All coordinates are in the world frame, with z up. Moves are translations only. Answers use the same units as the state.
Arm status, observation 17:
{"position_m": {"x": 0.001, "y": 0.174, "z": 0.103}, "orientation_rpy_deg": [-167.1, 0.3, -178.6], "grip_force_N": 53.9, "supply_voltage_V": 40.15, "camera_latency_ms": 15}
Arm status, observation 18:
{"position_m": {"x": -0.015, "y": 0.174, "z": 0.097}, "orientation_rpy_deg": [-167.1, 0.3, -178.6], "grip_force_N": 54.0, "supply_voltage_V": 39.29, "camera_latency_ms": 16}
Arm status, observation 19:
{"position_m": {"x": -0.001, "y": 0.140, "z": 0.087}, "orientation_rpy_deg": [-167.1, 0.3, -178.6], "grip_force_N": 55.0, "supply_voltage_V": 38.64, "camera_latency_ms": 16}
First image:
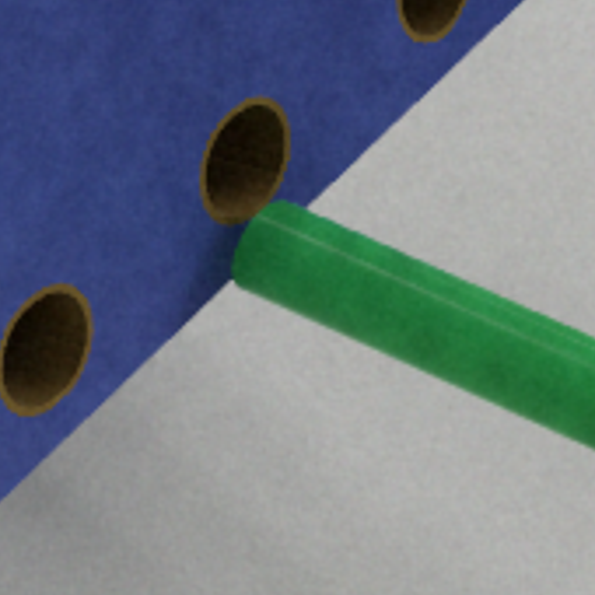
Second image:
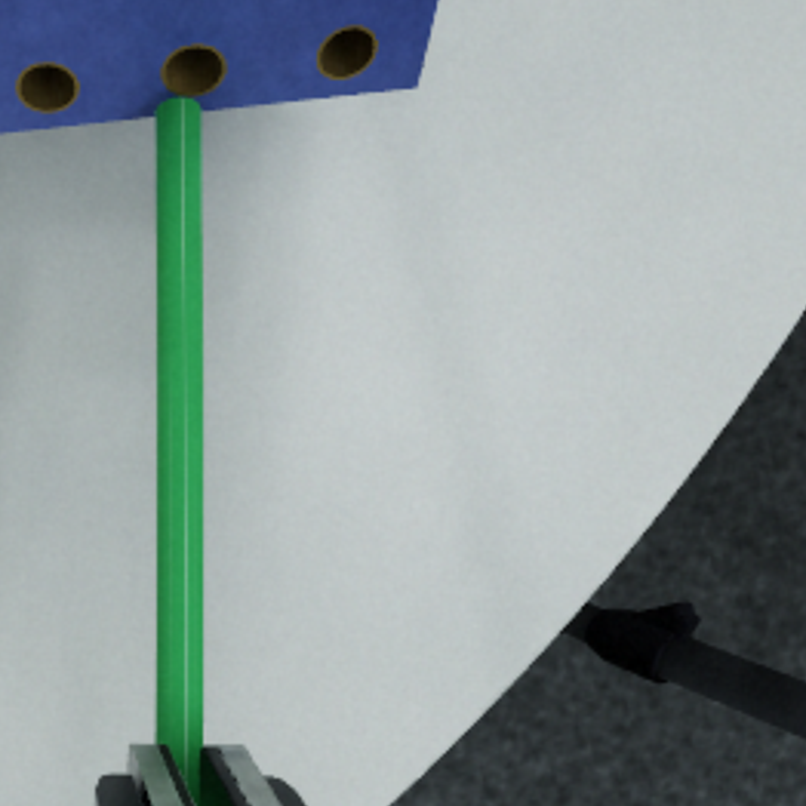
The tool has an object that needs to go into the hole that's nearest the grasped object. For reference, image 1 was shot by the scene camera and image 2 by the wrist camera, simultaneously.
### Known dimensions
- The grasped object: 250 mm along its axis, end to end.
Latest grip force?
55.0 N
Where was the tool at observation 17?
{"x": 0.001, "y": 0.174, "z": 0.103}
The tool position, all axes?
{"x": -0.001, "y": 0.140, "z": 0.087}
